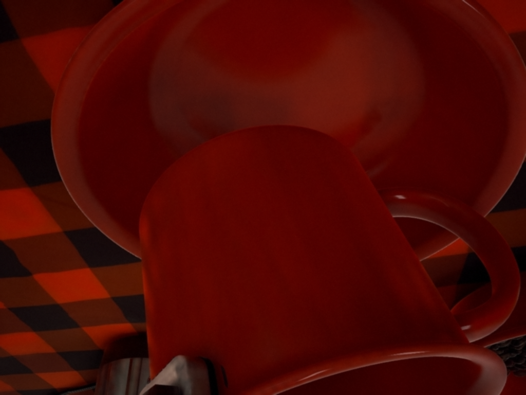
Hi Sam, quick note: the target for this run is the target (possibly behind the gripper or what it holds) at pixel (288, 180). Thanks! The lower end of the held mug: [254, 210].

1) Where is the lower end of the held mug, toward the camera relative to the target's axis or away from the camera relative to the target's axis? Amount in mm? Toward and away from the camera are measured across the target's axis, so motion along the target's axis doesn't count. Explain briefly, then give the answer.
Leading end at [254, 210], target at [288, 180]
Gap along the axis ≈ 10.9 mm
Pushed straight in, it lands at [254, 186]
Its miss has a component of 5.0 px away from the camera
Scale that way ≈ 1.82 px/mm
Offset = 5.0 / 1.82 = 2.7 mm
Answer: away, 2.7 mm
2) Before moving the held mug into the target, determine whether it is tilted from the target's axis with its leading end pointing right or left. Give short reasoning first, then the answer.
Leading end at [254, 210]
50 mm back along its center line: [295, 338]
If it were straight, that would be at [253, 348]
The difference has a component of 42.1 px right
At about 3.5 px/mm, that's 42.1 / 3.5 = 12.0 mm
Its rear end leans asin(12.0 / 50) = 14° that way, so its leading end points left
Answer: left
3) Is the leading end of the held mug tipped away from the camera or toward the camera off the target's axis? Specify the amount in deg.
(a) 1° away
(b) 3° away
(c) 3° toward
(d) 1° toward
b
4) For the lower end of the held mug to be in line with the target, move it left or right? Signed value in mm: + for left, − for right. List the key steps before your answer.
Leading end at [254, 210], target at [288, 180]
Gap along the axis ≈ 10.9 mm
Pushed straight in, it lands at [254, 186]
Its miss has a component of 34.8 px left
Scale that way ≈ 2.77 px/mm
Offset = 34.8 / 2.77 = 12.6 mm
Answer: -12.6
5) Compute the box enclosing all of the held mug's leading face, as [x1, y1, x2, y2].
[141, 121, 357, 276]
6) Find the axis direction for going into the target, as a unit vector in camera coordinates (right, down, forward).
[-0.01, -0.77, 0.64]
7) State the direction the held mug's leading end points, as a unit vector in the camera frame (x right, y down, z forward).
[-0.25, -0.71, 0.66]
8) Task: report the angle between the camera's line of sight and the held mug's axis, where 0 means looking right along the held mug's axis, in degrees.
50°
